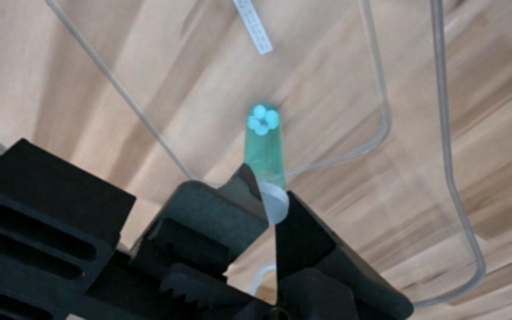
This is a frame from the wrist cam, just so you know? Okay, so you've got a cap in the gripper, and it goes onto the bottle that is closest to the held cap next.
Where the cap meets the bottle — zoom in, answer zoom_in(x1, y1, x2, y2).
zoom_in(200, 130, 300, 230)
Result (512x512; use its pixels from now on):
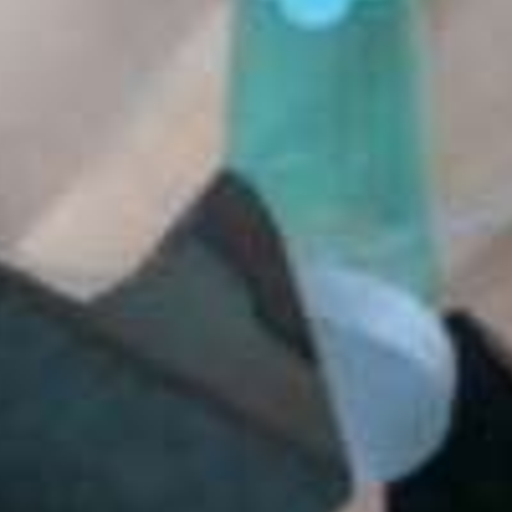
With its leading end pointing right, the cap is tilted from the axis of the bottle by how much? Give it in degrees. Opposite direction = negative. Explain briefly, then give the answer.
Leading end at [321, 354]
10 mm back along its center line: [306, 435]
If it were straight, that would be at [321, 436]
The difference has a component of 14.4 px left
At about 10.71 px/mm, that's 14.4 / 10.71 = 1.3 mm
Its tail end leans asin(1.3 / 10) = 7° that way, so its leading end points right
Final answer: 7
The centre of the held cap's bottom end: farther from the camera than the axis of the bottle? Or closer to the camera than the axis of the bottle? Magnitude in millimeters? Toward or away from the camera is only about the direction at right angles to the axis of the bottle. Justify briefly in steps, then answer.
Leading end at [321, 354], bottle at [327, 287]
Gap along the axis ≈ 6.6 mm
Pushed straight on, it lands at [320, 303]
Its miss has a component of 16.6 px farther from the camera
Scale that way ≈ 6.74 px/mm
Offset = 16.6 / 6.74 = 2.5 mm
Final answer: farther, 2.5 mm
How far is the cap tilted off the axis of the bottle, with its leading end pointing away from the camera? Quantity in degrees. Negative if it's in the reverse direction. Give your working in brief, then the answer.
If it were straight, the cap would be seen about 50° from end-on
It's seen about 50° from end-on
Its tail end leans 50 - 50 = 0°
Final answer: 0
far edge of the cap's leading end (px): [321, 437]
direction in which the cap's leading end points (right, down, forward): [0.15, -0.68, 0.72]
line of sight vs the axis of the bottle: 48°
